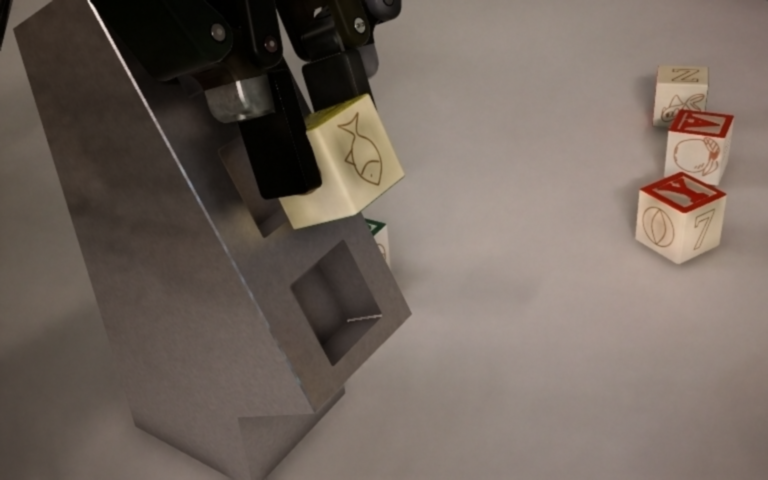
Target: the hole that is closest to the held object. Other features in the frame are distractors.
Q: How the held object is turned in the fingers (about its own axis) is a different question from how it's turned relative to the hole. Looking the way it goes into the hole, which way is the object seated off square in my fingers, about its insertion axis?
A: Counterclockwise
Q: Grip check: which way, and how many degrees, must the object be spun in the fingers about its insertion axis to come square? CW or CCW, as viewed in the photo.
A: CW 8°
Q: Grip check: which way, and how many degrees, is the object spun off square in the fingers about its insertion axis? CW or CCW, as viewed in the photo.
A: CCW 8°
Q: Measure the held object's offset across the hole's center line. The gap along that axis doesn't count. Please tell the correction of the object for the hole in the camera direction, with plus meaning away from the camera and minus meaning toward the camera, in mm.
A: -11.2 mm
